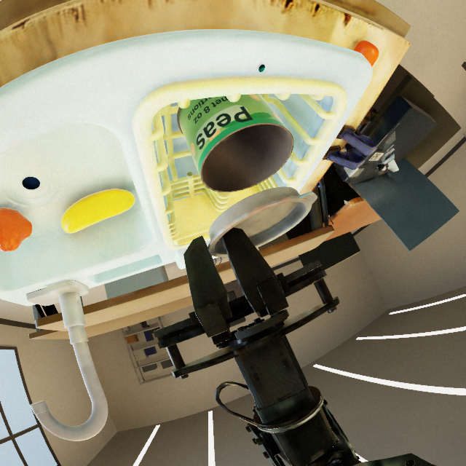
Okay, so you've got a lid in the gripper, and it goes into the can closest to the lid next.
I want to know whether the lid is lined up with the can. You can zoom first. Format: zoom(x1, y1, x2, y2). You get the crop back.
zoom(140, 90, 320, 270)
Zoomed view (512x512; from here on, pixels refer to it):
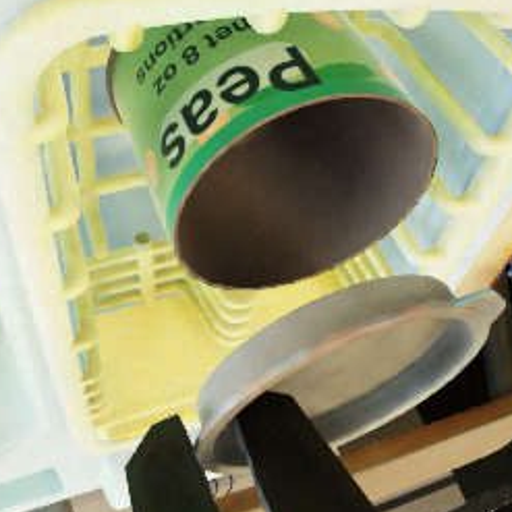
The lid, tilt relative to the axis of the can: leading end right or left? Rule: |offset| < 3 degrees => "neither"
neither
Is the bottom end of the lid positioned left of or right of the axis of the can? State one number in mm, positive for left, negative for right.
12.2
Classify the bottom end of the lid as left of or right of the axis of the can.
left
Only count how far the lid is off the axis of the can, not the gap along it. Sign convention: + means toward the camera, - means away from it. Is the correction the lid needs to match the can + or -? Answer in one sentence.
The correction is +.
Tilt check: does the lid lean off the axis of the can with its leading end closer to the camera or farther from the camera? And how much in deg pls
closer, 0.9 degrees
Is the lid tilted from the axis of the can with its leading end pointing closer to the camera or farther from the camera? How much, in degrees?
closer, 0.9 degrees
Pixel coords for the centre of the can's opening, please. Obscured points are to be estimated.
(311, 203)
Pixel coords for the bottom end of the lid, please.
(327, 359)
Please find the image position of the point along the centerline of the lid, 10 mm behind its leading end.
(347, 400)
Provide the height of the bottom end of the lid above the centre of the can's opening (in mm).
32.2 mm
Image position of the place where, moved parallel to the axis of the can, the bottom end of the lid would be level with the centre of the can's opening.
(270, 241)
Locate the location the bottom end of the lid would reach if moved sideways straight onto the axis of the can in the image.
(375, 322)
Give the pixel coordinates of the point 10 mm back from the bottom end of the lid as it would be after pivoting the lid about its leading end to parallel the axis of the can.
(347, 400)
